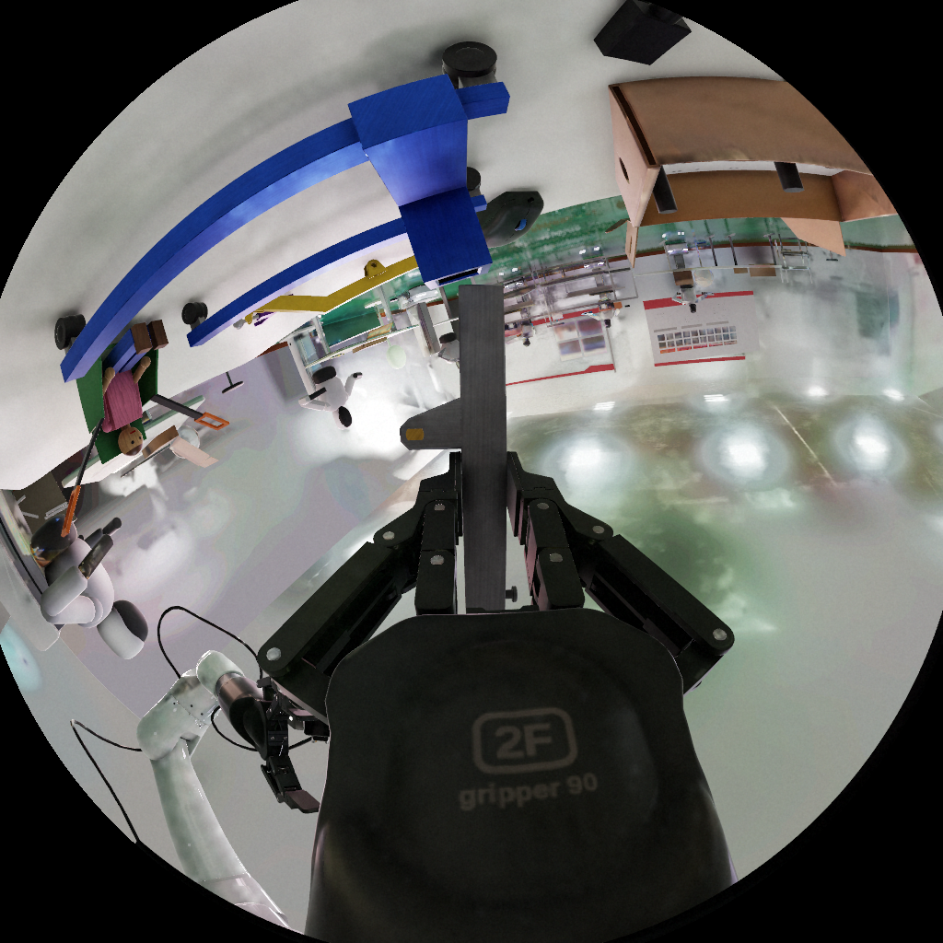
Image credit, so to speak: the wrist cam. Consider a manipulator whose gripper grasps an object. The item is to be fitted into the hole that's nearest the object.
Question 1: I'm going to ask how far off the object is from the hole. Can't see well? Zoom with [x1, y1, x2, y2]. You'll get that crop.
[410, 200, 640, 430]
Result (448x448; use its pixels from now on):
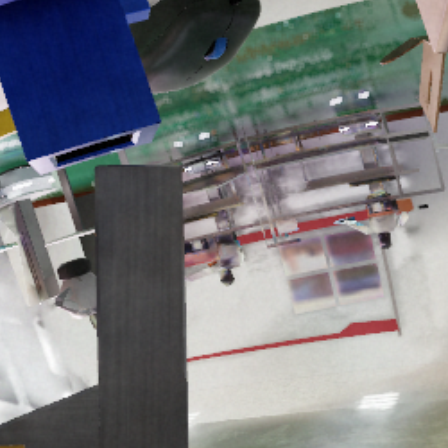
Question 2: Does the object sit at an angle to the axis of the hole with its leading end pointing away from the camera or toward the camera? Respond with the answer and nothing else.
Away
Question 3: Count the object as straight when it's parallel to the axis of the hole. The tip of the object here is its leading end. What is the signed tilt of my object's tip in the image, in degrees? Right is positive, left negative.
15°
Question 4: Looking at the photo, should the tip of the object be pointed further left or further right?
It should be pointed further left.
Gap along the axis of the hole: 10.5 mm
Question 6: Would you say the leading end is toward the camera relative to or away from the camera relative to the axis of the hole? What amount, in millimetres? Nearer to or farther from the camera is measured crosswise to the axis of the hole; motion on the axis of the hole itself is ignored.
Unclear from this view: probably between 17.0 mm toward and 2.0 mm toward. I'd look again from closer, or from another side.
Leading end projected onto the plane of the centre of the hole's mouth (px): (124,138)
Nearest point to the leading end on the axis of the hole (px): (107,188)
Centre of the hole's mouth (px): (95,150)
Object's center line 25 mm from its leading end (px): (138,275)
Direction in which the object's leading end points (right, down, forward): [-0.02, -0.98, -0.18]
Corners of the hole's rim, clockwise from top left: (50,157), (138,131), (134,144), (57,167)
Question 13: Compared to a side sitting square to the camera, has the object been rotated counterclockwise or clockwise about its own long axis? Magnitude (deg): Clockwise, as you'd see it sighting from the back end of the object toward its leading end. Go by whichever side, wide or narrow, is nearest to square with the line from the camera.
3° clockwise
